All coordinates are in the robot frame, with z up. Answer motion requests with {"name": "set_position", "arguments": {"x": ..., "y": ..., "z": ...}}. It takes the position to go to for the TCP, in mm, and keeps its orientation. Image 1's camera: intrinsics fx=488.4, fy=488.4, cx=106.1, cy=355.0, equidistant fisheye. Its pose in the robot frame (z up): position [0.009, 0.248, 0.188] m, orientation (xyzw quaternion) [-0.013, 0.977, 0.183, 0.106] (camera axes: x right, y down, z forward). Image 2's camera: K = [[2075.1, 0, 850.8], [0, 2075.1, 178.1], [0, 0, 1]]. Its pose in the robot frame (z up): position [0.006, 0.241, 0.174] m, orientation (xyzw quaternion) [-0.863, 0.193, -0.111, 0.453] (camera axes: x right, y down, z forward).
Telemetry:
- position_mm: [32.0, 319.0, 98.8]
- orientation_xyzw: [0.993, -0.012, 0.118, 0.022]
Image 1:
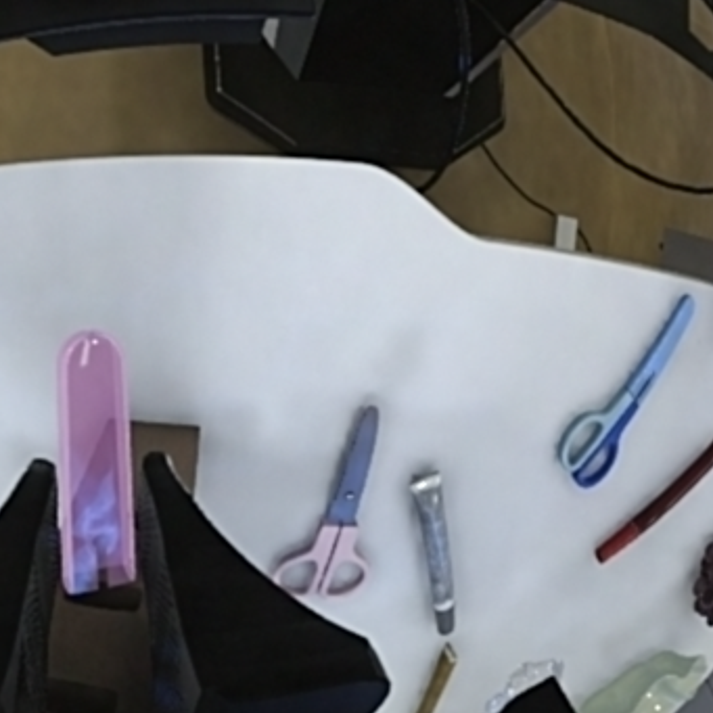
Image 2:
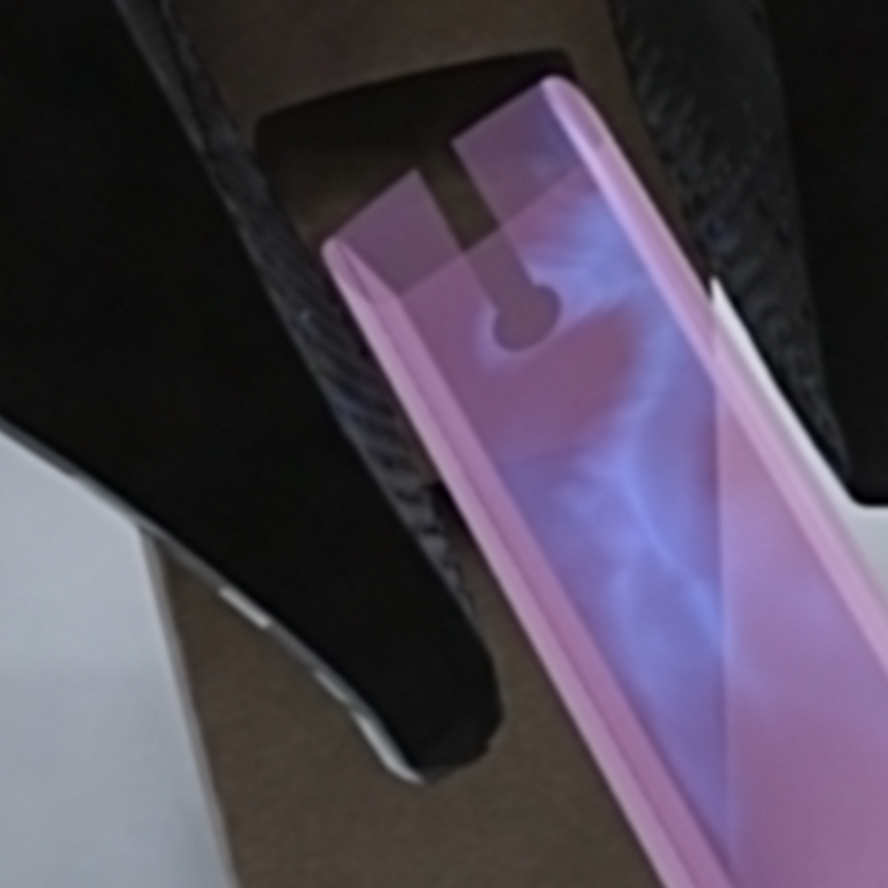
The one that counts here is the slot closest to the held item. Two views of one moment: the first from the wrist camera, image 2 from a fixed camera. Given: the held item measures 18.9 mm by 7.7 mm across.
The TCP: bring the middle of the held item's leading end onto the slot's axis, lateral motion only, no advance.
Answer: {"name": "set_position", "arguments": {"x": 30.8, "y": 319.0, "z": 100.3}}
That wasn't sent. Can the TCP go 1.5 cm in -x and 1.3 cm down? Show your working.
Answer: Now at [32.0, 319.0, 98.8]
Move by [-15.0, 0.0, -13.0]
x: 32.0 - 15.0 = 17.0
y: 319.0 + 0.0 = 319.0
z: 98.8 - 13.0 = 85.8
=> {"name": "set_position", "arguments": {"x": 17.0, "y": 319.0, "z": 85.8}}
